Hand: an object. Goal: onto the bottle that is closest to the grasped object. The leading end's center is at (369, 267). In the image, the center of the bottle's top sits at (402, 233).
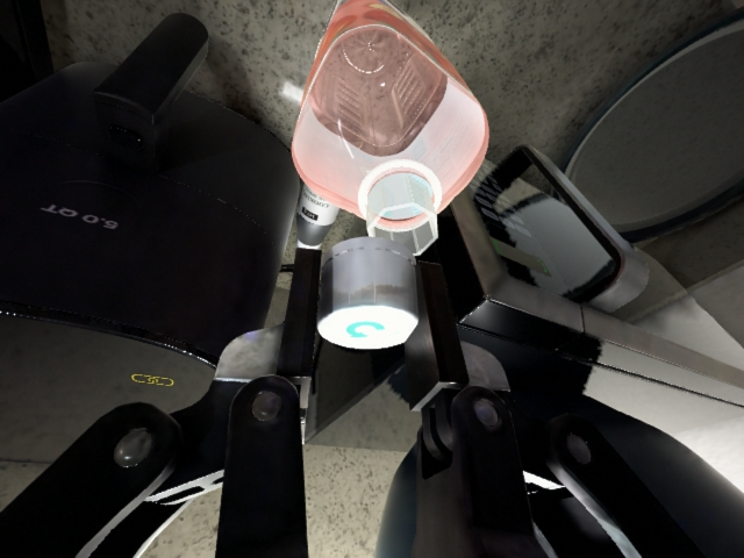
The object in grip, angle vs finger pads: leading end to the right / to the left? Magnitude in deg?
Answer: 0°
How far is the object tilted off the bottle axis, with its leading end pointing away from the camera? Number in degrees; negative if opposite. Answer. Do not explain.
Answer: -7
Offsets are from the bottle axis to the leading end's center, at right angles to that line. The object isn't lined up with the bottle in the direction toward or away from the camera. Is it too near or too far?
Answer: Too far
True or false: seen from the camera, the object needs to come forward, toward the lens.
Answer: True
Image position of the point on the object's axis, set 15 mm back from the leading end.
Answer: (369, 306)
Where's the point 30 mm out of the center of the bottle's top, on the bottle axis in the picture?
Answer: (415, 302)
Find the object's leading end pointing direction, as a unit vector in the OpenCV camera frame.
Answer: [-0.01, -0.83, 0.56]
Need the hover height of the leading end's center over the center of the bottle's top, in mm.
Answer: 11
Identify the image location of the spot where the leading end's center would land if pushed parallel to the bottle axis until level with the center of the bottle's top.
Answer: (367, 245)
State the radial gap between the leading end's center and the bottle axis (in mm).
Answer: 13
